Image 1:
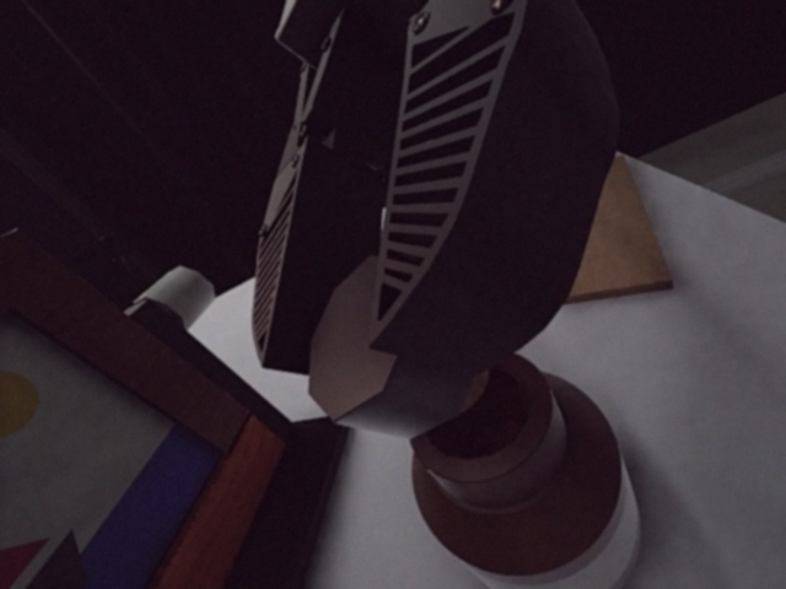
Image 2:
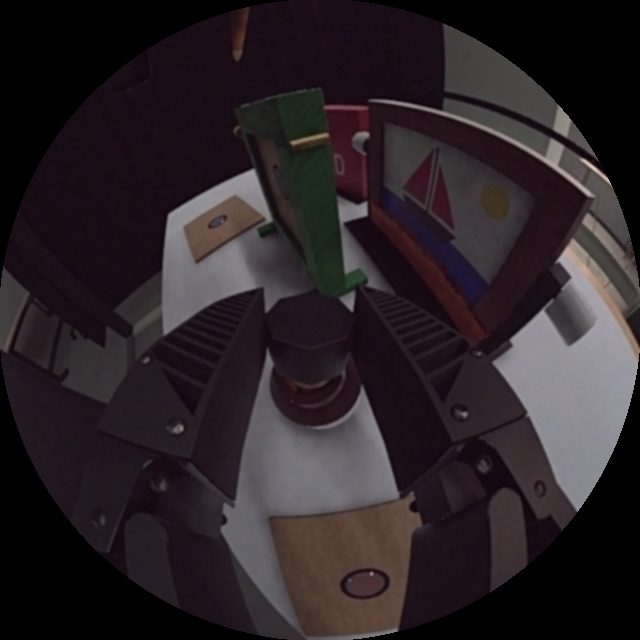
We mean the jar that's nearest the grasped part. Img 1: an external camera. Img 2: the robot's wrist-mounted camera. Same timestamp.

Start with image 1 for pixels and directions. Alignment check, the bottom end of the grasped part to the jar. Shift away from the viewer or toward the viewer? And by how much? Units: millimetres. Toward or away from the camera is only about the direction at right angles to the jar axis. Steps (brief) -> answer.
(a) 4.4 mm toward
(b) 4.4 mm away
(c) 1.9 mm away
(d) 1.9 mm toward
Image 1: leading end at (454, 371), jar at (472, 405)
Image 2: leading end at (309, 370), jar at (306, 368)
Let g be the gap along the axis, d the offset away from image 1's camera, and s the offset to the right in image 1
s ≈ 0.7 mm
In image 1 it looks 8.2 mm out along the axis: 0.63 g + 0.78 d = 8.2
In image 2 it looks -1.4 mm out along the axis: 0.36 g - 0.9 d - 0.23 s = -1.4
Solving: g = 7.6 mm, d = 4.4 mm
=> a
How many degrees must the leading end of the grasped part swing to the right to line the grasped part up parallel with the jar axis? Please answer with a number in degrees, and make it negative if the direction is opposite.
-23
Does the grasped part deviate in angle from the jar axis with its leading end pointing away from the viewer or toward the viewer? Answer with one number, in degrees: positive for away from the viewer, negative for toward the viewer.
9
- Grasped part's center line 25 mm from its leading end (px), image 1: (369, 336)
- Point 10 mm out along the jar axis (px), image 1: (455, 378)
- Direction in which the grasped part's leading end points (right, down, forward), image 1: [0.74, 0.39, 0.55]
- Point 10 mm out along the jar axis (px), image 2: (302, 361)
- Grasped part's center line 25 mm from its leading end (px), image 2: (309, 324)
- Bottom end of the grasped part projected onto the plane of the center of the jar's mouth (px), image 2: (312, 375)
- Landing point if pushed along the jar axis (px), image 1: (466, 390)
